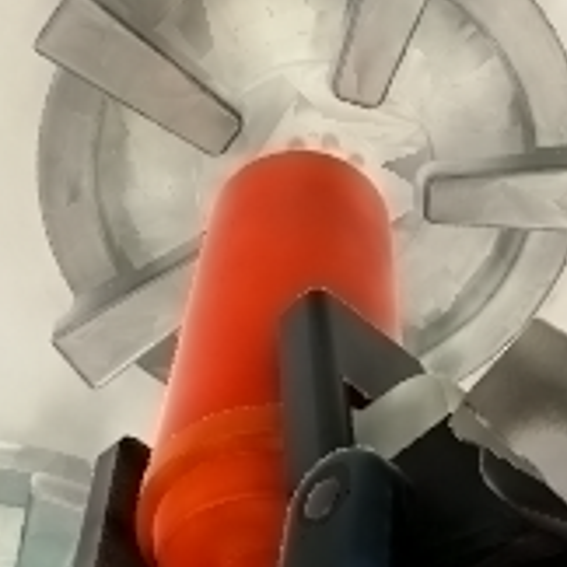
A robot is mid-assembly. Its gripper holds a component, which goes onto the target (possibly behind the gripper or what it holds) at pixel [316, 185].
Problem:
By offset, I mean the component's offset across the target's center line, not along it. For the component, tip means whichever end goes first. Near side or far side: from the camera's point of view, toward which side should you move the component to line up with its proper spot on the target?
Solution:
Far side

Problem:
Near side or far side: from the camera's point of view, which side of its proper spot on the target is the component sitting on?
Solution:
Near side

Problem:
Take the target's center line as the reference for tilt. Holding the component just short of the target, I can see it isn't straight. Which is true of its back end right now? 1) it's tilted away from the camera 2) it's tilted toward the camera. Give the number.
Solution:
1

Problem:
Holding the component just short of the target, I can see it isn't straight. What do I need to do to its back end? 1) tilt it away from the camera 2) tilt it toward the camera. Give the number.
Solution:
2

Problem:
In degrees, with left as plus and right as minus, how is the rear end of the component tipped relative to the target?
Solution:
+3°

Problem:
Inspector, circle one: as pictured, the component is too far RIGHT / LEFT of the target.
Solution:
Left

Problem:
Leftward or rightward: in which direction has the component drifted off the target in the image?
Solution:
Leftward
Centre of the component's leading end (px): [299, 231]
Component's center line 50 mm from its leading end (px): [294, 378]
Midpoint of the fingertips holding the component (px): [258, 414]
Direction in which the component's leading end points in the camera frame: [0.03, -0.29, 0.96]

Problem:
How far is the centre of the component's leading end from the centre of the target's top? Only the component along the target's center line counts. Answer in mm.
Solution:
Hard to tell at this size: probably 32 to 57 mm. A closer look would settle it.
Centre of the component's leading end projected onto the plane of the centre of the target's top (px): [295, 175]
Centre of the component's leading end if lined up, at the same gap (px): [323, 242]
